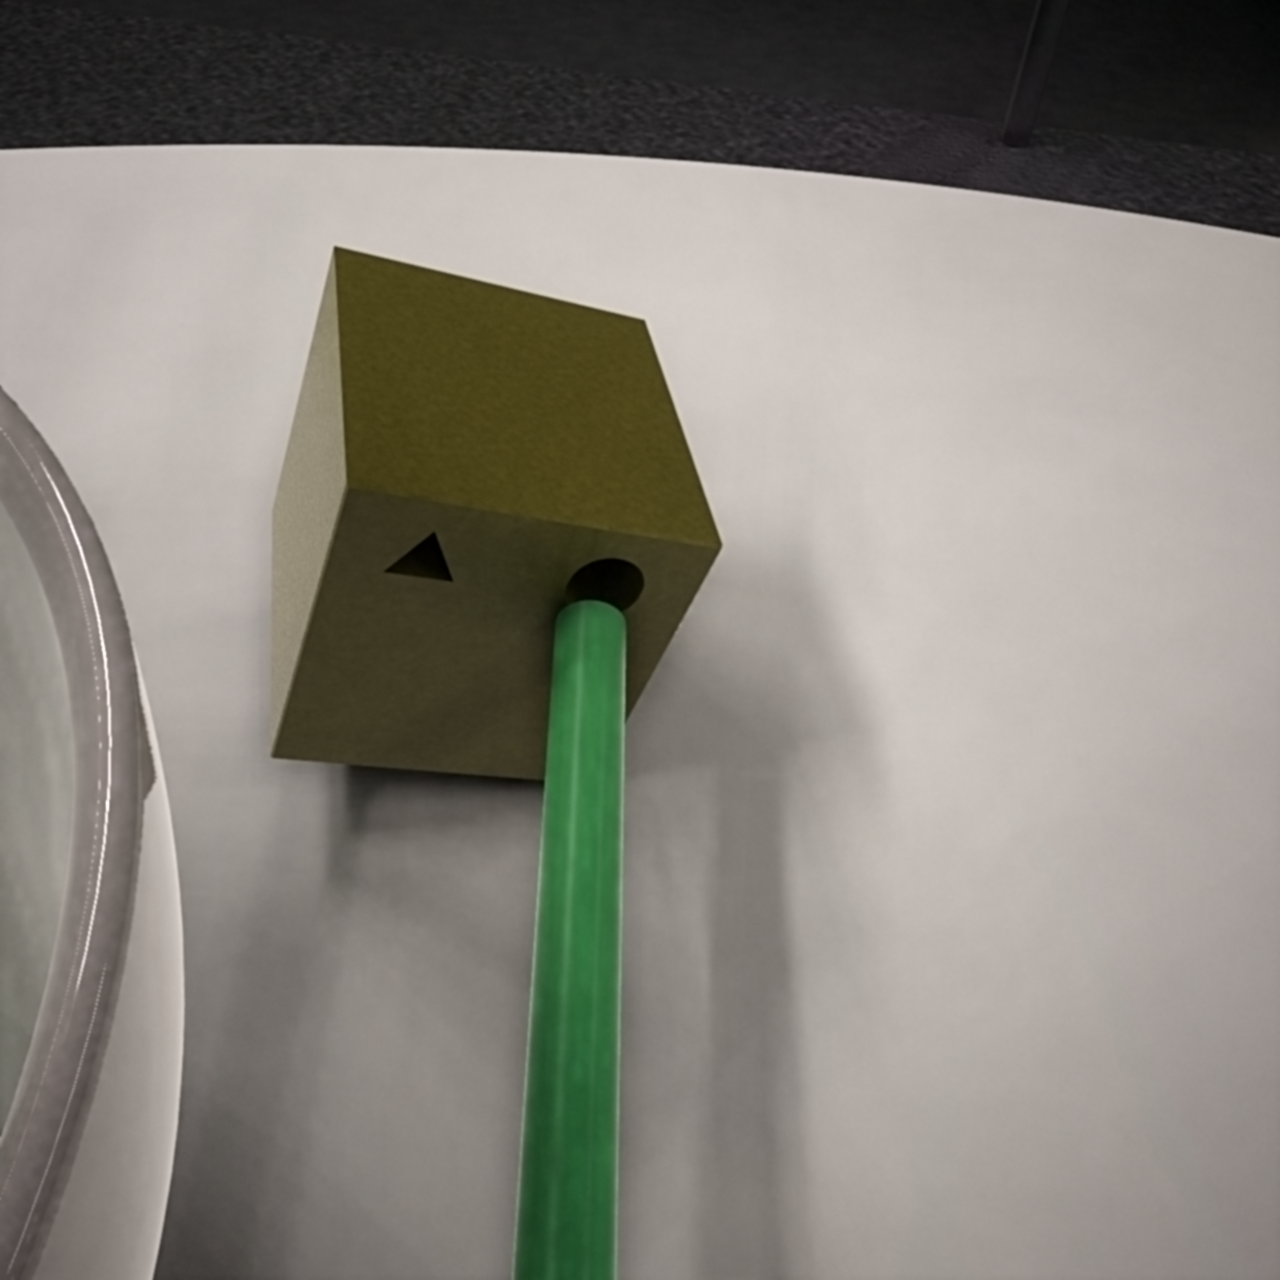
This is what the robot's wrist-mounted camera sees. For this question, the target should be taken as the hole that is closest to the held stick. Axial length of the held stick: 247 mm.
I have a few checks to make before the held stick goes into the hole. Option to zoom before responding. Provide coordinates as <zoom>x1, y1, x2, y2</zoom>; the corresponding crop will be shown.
<zoom>460, 520, 760, 820</zoom>
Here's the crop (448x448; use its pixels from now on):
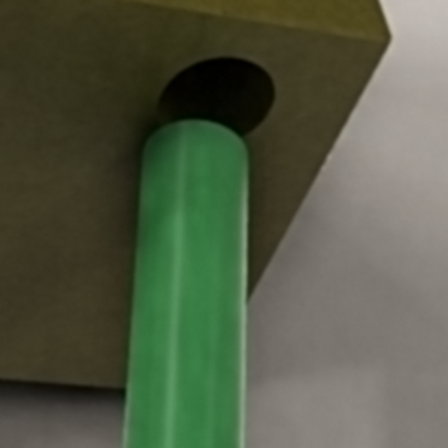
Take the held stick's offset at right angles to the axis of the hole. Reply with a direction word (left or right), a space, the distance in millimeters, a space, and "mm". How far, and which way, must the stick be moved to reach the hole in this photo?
right 2 mm
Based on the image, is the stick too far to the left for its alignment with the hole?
Yes
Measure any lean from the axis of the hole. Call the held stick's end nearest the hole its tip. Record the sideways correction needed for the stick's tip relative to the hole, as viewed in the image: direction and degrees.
Left, 11.2°
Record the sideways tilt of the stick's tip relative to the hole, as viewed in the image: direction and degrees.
Right, 11.2°
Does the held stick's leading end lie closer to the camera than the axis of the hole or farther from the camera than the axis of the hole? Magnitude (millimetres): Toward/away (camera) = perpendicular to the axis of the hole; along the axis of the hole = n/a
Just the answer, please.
farther, 4 mm
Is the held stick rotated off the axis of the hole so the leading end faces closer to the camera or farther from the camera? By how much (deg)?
farther, 1.6°
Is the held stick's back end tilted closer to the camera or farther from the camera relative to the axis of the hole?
closer
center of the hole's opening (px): (216, 102)
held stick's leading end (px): (195, 156)
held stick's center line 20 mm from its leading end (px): (185, 366)
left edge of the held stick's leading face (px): (143, 161)
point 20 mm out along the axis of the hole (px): (266, 306)
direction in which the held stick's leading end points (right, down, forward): [0.01, -0.74, 0.68]
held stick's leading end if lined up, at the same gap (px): (218, 111)
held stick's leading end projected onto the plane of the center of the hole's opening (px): (193, 147)
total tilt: 11.3°
